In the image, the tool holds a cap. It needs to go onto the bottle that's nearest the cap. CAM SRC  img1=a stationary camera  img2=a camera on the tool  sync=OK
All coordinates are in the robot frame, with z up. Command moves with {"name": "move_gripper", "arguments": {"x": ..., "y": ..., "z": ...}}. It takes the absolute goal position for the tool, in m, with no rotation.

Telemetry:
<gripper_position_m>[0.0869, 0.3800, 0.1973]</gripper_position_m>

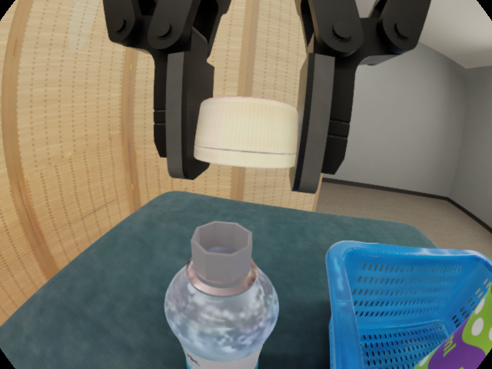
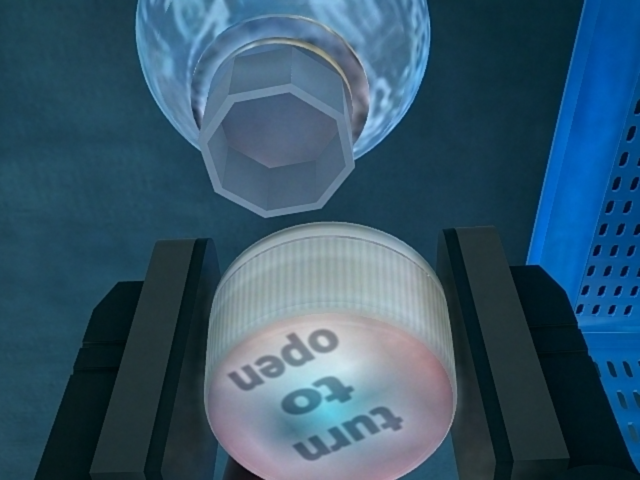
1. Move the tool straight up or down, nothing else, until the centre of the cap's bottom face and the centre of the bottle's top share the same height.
{"name": "move_gripper", "arguments": {"x": 0.0869, "y": 0.3800, "z": 0.1639}}
